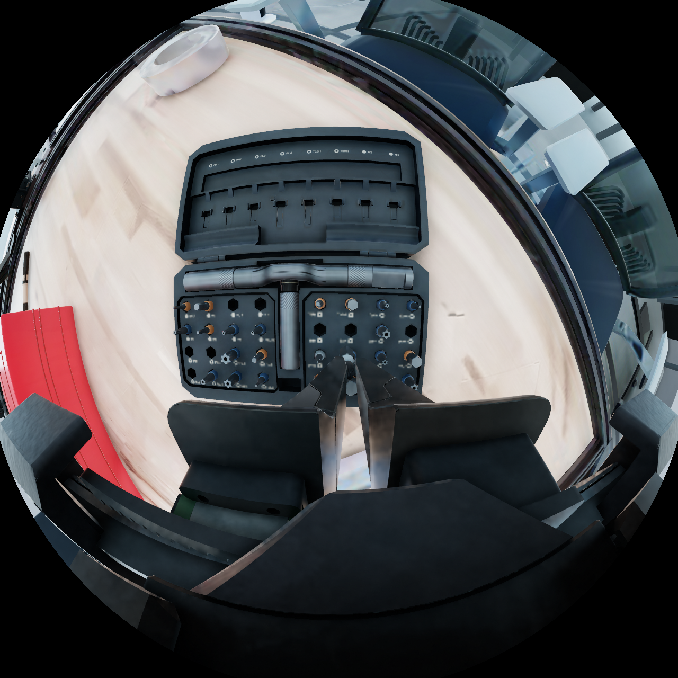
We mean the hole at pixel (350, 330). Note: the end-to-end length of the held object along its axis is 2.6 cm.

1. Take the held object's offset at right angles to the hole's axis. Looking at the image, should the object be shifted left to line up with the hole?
No
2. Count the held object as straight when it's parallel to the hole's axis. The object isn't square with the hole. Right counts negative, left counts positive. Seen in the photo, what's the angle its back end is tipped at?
-2°
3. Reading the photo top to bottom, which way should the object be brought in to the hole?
Toward the top
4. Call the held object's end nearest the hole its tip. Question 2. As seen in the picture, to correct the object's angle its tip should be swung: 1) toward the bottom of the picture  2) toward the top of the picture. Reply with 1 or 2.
1
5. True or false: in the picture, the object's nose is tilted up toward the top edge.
True
